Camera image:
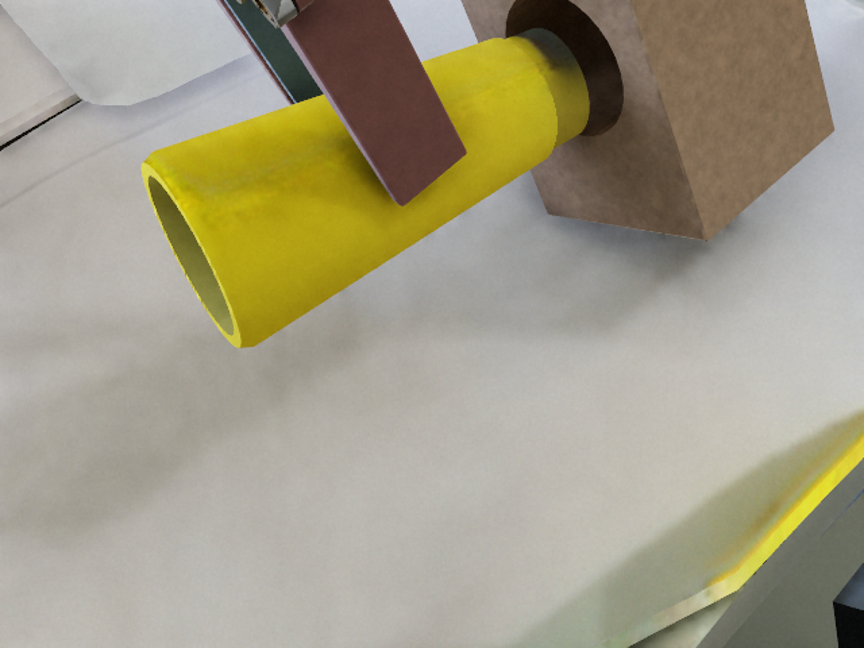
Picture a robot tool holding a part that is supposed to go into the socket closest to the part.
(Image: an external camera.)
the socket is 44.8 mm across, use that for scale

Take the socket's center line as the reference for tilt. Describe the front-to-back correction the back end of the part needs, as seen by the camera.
Leaning toward the camera
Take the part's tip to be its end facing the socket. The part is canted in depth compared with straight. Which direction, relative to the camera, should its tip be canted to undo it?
Away from the camera
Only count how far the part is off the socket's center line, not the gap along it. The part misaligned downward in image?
Yes
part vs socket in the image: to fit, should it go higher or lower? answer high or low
high
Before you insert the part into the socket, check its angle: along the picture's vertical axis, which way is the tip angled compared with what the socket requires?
Down
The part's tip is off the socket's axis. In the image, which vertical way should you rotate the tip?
Up
